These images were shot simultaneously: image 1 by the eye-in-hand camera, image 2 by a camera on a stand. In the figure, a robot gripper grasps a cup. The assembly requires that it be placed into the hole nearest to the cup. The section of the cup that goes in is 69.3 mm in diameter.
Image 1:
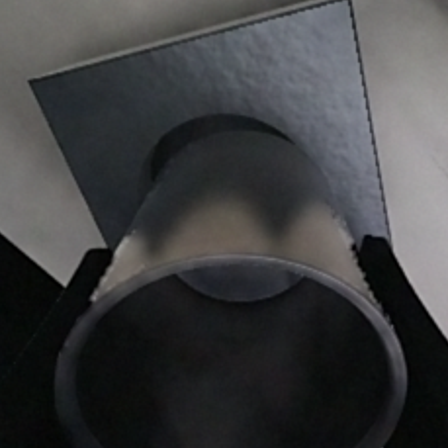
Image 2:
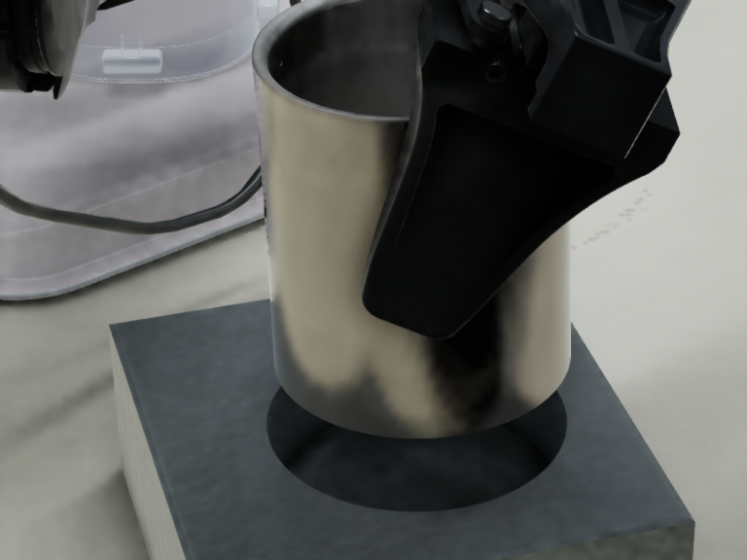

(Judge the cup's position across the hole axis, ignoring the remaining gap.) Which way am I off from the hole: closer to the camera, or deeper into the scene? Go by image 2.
Deeper into the scene.
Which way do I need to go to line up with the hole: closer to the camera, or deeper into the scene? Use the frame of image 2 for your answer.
Closer to the camera.
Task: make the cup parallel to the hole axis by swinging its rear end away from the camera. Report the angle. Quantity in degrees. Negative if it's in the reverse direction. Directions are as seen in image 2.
-1.2
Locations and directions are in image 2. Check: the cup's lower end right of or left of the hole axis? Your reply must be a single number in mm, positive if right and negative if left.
1.4
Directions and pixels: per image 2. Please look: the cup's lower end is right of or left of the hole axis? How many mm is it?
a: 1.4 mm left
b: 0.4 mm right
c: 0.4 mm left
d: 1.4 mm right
d
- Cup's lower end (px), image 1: [242, 221]
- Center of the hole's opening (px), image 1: [227, 200]
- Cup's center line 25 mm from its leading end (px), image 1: [241, 257]
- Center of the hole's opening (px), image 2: [416, 418]
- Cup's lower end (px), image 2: [422, 352]
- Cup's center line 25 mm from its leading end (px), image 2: [419, 261]
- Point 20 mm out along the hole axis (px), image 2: [416, 348]
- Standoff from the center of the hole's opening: 14.3 mm
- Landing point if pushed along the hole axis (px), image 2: [422, 402]
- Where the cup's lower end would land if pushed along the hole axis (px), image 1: [244, 204]
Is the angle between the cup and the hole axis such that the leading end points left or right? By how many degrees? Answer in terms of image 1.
1.1 deg left
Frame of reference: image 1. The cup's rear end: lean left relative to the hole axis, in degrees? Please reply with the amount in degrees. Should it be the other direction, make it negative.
-1.1
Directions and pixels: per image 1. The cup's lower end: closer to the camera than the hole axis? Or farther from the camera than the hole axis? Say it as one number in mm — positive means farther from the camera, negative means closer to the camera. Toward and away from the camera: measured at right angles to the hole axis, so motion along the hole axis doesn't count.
0.7
